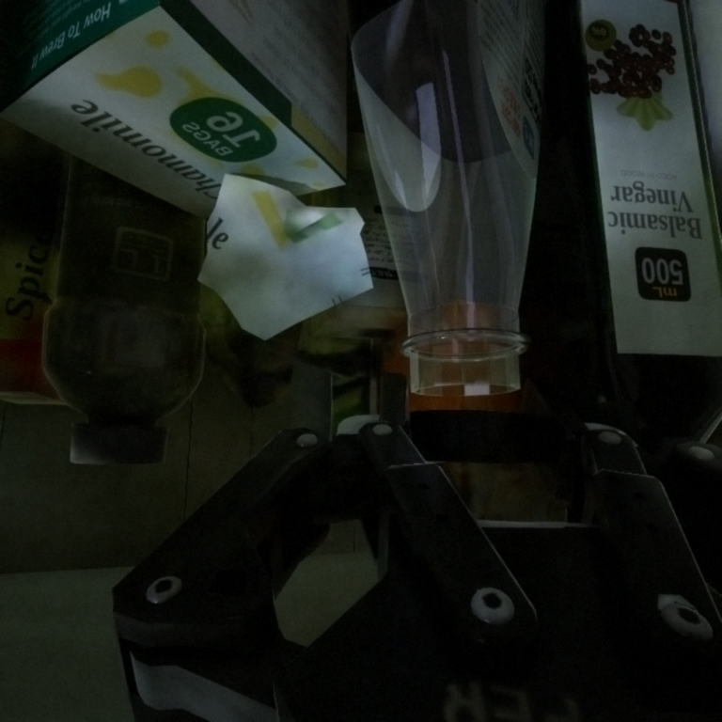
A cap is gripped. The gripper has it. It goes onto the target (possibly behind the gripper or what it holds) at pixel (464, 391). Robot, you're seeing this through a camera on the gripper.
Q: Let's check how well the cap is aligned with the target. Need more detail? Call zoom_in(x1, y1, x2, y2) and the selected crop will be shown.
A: zoom_in(360, 340, 560, 540)
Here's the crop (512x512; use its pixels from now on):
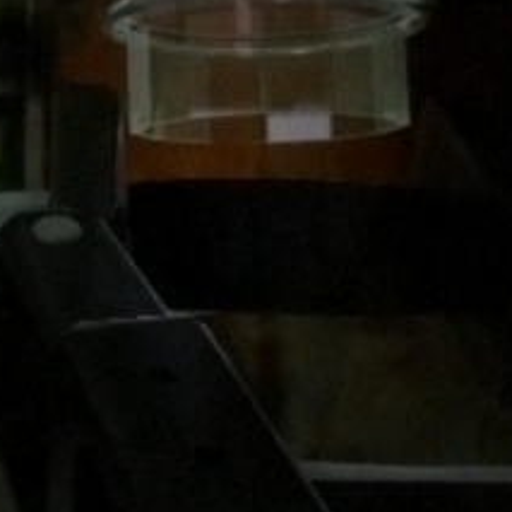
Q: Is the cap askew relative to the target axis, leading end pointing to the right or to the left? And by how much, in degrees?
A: right, 1°
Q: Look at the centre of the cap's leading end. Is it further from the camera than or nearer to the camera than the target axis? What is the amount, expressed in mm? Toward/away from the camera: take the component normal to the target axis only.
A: Hard to tell from this view: probably between 4.0 mm further and 15.0 mm further. I'd look again from closer, or from another side.
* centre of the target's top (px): (266, 130)
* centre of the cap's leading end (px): (270, 187)
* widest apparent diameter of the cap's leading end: 313 px
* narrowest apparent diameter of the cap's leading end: 19 px
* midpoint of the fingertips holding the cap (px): (260, 157)
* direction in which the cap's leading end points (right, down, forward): [0.02, -0.99, 0.16]
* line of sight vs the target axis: 83°
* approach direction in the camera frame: [0.01, -0.98, 0.18]
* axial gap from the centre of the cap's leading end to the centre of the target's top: 6.4 mm
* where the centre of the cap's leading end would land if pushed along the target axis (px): (269, 136)
